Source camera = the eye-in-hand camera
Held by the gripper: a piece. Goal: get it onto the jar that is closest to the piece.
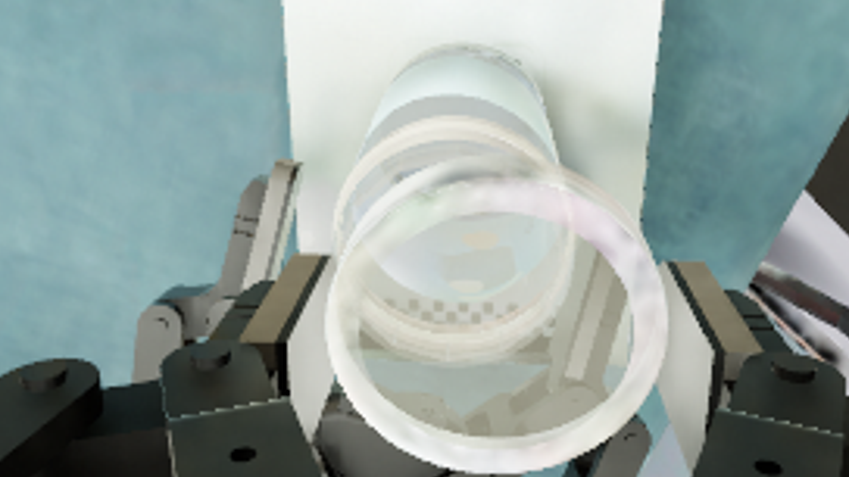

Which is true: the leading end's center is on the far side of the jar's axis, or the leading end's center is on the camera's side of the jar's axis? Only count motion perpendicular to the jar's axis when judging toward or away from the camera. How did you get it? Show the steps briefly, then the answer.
Leading end at (495, 306), jar at (452, 260)
Gap along the axis ≈ 35.7 mm
Pushed straight on, it lands at (492, 224)
Its miss has a component of 36.9 px towards the camera
Scale that way ≈ 4.29 px/mm
Offset = 36.9 / 4.29 = 8.6 mm
Final answer: camera's side
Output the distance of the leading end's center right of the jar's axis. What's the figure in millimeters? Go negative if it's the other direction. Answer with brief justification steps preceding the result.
Leading end at (495, 306), jar at (452, 260)
Gap along the axis ≈ 35.7 mm
Pushed straight on, it lands at (492, 224)
Its miss has a component of 40.2 px right
Scale that way ≈ 4.72 px/mm
Offset = 40.2 / 4.72 = 8.5 mm
Final answer: 8.5
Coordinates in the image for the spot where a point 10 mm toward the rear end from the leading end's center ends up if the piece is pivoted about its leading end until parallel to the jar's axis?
(497, 335)
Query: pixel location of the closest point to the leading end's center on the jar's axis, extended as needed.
(446, 348)
